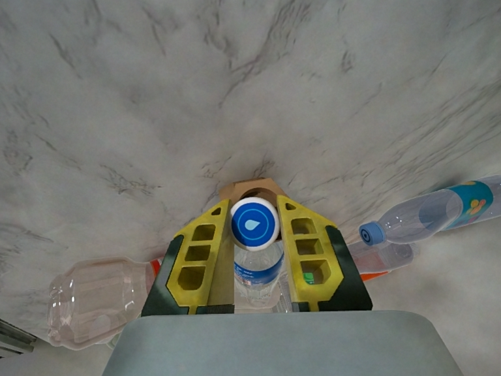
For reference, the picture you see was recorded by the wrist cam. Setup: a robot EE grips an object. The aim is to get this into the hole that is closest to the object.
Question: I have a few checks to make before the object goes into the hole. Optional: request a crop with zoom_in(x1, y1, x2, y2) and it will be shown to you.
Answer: zoom_in(190, 170, 310, 290)
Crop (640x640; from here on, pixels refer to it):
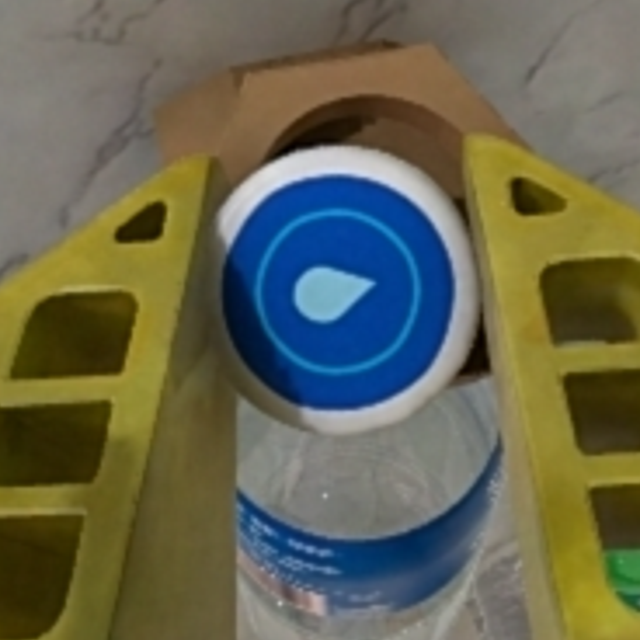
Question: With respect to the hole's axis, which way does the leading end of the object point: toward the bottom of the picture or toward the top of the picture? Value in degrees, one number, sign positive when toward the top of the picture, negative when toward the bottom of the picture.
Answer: +15
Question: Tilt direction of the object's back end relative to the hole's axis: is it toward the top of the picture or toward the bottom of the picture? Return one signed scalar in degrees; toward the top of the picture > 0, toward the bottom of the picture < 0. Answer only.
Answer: -15
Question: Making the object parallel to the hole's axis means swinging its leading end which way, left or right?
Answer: left
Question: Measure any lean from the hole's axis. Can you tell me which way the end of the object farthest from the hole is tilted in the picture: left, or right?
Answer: Left
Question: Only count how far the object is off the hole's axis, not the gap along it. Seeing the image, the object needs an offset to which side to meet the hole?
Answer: The right
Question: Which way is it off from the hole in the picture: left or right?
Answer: Left
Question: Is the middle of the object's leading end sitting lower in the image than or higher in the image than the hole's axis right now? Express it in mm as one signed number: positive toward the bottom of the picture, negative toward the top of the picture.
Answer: +10.3
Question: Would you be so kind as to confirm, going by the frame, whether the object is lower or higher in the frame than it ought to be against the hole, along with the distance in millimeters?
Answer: Lower, 10.3 mm
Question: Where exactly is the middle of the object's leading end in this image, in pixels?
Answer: [344, 278]
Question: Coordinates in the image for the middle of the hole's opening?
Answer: [375, 213]
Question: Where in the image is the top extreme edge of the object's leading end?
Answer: [341, 147]
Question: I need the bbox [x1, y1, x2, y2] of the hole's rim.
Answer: [250, 95, 498, 339]
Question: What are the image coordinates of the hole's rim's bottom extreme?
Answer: [377, 340]
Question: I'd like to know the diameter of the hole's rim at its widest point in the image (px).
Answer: 252
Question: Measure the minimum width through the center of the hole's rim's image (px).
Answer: 242
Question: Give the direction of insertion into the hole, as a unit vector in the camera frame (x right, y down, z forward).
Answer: [-0.08, 0.32, 0.94]
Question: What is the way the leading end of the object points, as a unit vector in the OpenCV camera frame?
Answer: [0.07, 0.07, 0.99]
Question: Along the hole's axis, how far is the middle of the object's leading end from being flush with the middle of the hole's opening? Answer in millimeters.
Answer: Can't tell exactly from nearly end-on: roughly 0 to 13 mm. A look from the side would settle it.
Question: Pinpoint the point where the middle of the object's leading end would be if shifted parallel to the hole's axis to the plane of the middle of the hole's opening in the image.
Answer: [336, 292]
